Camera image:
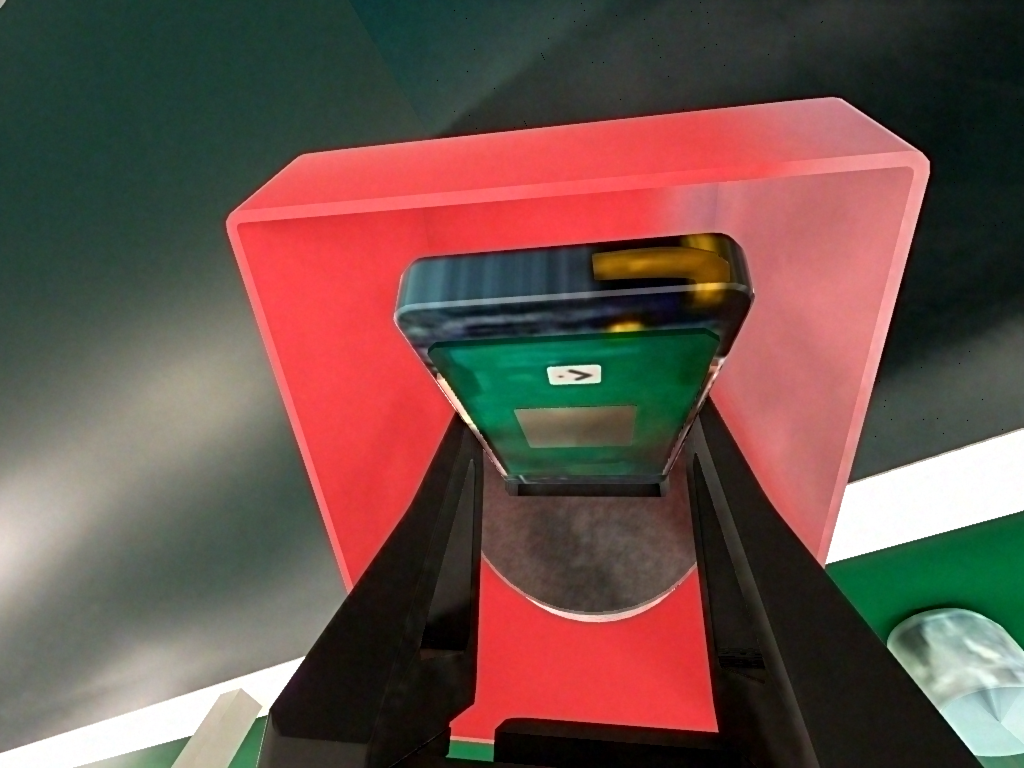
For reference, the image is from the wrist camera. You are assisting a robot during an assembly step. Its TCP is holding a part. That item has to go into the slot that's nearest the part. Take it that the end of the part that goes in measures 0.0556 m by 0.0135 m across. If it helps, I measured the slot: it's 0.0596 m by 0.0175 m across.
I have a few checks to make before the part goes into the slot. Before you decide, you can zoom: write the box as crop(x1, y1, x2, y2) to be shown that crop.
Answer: crop(320, 0, 860, 540)
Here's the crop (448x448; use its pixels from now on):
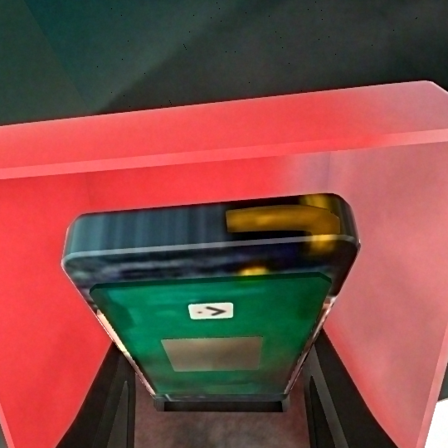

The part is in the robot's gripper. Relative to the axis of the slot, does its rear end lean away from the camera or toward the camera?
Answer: Toward

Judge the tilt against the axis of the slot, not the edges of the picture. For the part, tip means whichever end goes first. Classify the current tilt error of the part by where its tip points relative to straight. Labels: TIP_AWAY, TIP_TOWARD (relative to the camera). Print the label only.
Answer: TIP_AWAY

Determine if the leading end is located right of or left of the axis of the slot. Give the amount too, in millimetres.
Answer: Left, 0.3 mm

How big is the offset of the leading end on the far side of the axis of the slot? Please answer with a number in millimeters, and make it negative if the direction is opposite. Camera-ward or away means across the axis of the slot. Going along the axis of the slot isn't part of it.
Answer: -0.5

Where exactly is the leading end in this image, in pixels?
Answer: [218, 389]

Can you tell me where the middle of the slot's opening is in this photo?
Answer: [219, 392]

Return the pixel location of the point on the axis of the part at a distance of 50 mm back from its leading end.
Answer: [213, 346]

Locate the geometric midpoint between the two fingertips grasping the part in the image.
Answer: [213, 334]

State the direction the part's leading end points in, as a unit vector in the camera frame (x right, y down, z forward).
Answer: [0.16, 0.43, 0.89]

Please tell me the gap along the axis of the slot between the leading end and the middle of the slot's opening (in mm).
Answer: 6.0 mm

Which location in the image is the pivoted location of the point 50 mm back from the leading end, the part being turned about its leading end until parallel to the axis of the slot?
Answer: [212, 338]

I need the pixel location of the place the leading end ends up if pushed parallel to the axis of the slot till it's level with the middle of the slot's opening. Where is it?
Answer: [219, 393]
